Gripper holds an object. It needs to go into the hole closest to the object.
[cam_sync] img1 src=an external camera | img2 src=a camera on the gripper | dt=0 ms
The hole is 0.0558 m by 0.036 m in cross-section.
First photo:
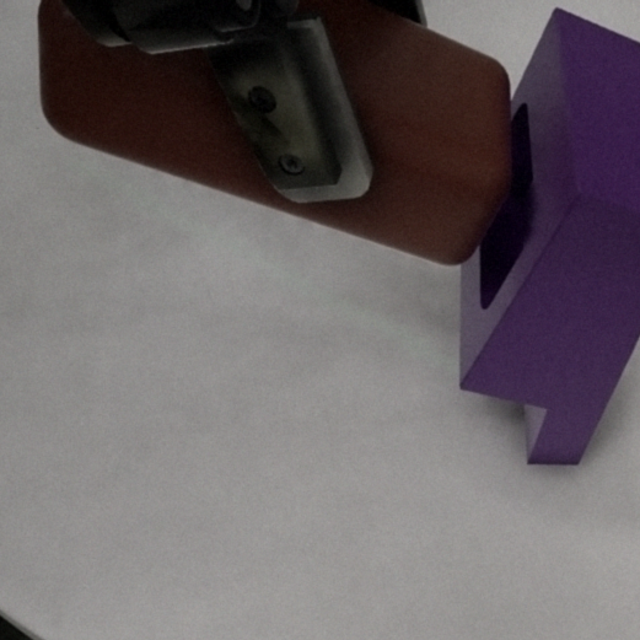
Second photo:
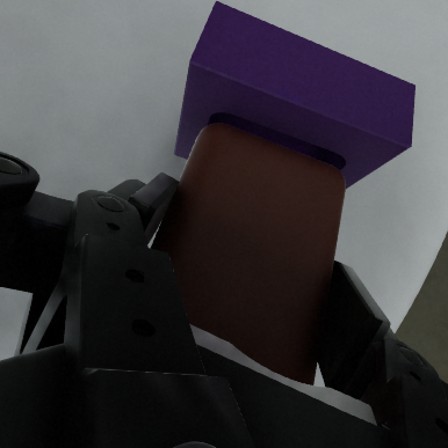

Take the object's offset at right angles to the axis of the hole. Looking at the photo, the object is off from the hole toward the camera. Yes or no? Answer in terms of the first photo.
Yes

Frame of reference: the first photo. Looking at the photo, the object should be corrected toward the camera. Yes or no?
No

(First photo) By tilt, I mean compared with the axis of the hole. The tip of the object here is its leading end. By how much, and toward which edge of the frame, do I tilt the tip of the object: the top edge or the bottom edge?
3° toward the top edge

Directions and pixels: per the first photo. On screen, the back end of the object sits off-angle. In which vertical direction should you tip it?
Down

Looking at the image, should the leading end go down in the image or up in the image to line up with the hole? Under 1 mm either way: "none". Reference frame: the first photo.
down

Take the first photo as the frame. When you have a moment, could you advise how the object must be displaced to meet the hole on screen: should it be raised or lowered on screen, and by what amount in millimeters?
Lowered, 7.6 mm

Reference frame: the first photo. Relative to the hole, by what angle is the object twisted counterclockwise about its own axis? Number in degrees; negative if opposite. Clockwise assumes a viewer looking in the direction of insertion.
0
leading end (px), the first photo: (492, 170)
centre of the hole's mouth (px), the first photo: (503, 204)
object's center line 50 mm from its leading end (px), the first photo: (303, 96)
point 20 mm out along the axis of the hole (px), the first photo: (434, 182)
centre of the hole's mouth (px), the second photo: (271, 153)
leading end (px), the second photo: (269, 158)
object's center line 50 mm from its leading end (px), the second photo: (230, 292)
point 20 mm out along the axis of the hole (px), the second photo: (259, 198)
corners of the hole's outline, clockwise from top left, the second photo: (212, 106), (354, 159), (315, 189), (199, 148)
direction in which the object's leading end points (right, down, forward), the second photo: [0.24, -0.84, 0.49]
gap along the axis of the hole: 6.6 mm
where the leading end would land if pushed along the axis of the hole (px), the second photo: (273, 143)
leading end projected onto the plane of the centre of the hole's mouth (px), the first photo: (515, 177)
